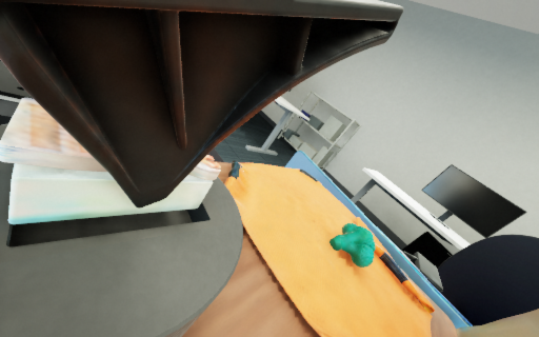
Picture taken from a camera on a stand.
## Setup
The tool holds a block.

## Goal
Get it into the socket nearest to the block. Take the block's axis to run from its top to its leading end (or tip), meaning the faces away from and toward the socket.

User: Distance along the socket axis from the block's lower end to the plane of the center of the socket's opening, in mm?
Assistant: 1.2 mm

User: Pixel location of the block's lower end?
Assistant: [124, 187]

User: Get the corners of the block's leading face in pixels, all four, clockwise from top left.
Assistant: [20, 156], [178, 168], [198, 209], [7, 226]

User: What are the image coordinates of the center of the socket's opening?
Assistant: [132, 195]

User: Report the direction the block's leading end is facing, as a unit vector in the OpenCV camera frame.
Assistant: [-0.54, 0.75, 0.37]

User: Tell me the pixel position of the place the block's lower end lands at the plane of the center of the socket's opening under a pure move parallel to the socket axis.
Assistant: [123, 189]

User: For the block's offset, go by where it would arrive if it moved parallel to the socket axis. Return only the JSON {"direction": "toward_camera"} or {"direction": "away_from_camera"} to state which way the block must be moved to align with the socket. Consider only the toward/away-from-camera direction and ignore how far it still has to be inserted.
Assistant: {"direction": "toward_camera"}

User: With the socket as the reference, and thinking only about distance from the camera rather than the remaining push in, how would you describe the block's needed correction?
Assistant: Closer to the camera

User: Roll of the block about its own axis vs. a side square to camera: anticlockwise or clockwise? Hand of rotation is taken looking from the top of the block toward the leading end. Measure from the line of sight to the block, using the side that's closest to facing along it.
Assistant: Anticlockwise
